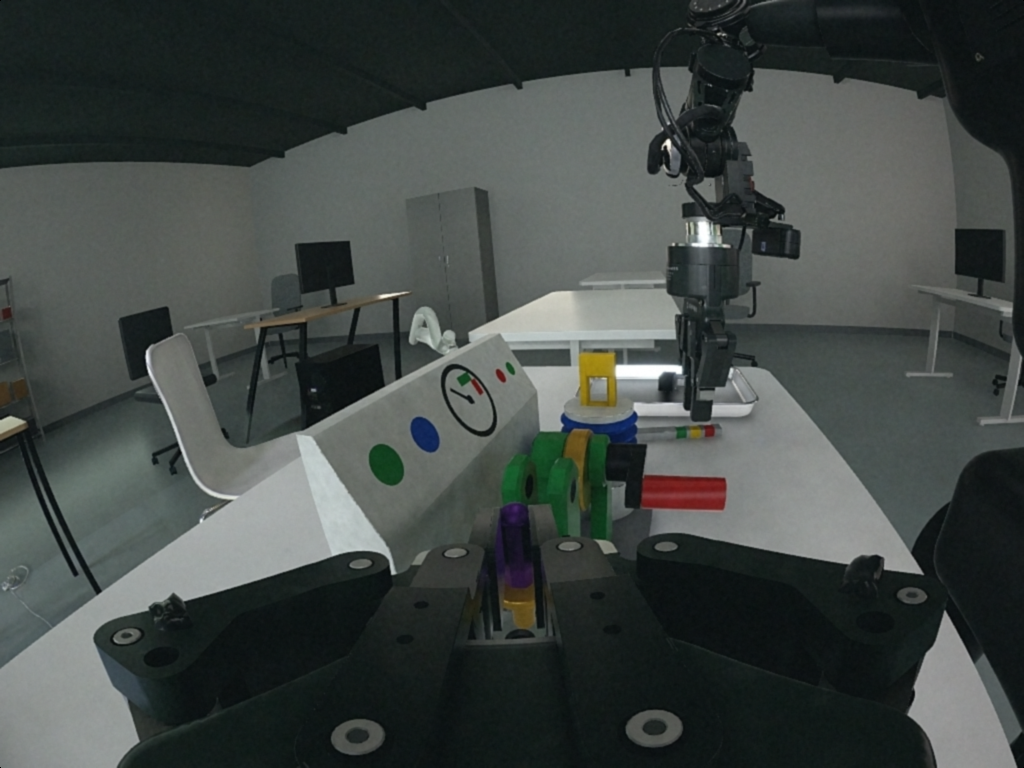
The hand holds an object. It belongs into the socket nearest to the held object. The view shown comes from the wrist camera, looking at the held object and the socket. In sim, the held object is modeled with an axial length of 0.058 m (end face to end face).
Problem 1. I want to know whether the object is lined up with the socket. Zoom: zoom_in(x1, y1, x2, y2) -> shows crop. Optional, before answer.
zoom_in(430, 540, 580, 690)
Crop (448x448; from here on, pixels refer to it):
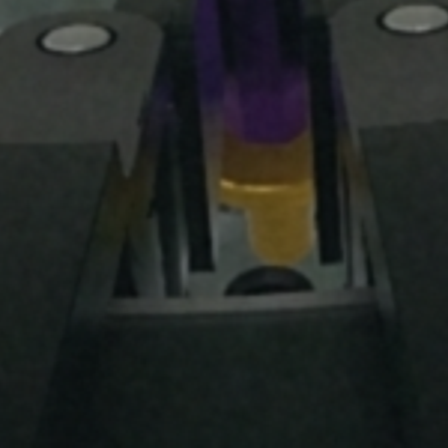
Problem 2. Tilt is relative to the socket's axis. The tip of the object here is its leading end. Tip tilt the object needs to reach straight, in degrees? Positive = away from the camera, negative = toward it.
-6°
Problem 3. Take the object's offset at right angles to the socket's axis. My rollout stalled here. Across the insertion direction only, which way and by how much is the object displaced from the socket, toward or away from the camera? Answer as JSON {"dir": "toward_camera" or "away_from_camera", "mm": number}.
{"dir": "toward_camera", "mm": 4.7}
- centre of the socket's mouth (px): (269, 299)
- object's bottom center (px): (283, 252)
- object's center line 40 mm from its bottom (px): (262, 31)
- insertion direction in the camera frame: [0.08, 0.96, 0.28]
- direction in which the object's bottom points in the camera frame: [0.07, 0.92, 0.38]
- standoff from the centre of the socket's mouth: 14.5 mm
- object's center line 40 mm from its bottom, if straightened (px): (258, 6)
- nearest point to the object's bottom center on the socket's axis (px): (260, 228)
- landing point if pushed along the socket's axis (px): (291, 322)
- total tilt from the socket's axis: 6°
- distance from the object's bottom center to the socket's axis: 5.3 mm
